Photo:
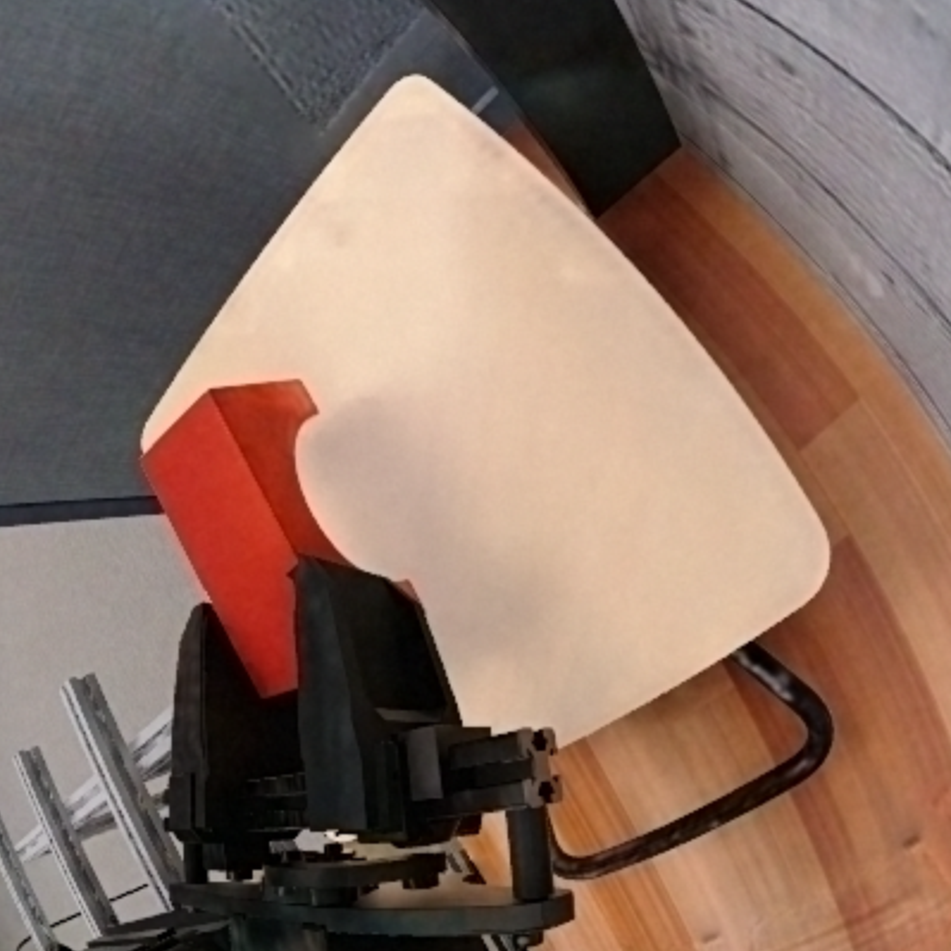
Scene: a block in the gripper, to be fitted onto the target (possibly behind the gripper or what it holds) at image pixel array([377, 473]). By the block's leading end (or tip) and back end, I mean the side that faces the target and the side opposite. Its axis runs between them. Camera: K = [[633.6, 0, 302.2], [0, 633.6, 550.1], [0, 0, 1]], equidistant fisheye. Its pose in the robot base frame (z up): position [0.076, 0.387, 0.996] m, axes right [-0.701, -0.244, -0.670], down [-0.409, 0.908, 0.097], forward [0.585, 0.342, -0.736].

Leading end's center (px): (322, 519)
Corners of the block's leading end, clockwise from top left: (229, 438), (302, 376), (429, 613), (340, 649)
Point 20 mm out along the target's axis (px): (323, 474)
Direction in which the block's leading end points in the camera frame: [0.60, -0.27, 0.75]
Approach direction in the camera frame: [0.67, -0.10, 0.74]
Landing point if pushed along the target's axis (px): (350, 516)

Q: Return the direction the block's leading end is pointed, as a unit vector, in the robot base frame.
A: [0.13, -0.14, -0.98]

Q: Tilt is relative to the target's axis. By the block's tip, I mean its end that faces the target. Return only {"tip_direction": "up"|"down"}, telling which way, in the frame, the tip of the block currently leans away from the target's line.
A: {"tip_direction": "up"}

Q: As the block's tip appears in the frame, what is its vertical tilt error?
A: Tip tilted up

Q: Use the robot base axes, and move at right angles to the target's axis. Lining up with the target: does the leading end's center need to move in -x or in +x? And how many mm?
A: 3.9 mm -x

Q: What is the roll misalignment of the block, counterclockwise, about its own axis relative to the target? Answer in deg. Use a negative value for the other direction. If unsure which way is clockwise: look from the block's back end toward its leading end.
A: -10

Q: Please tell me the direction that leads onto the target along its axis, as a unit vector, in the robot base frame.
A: [0.00, 0.00, -1.00]

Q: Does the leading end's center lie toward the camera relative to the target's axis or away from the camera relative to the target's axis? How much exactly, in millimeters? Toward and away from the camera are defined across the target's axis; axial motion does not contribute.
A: 8.6 mm away

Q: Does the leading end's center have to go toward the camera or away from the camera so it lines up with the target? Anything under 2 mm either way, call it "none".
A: Toward

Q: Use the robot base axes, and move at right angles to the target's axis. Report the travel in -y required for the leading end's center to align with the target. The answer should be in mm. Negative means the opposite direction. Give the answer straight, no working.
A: 12.7

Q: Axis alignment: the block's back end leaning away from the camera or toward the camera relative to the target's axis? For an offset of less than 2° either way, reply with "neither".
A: Toward

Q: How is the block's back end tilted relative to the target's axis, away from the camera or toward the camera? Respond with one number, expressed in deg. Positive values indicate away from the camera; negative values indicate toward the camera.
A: -4
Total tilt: 11°
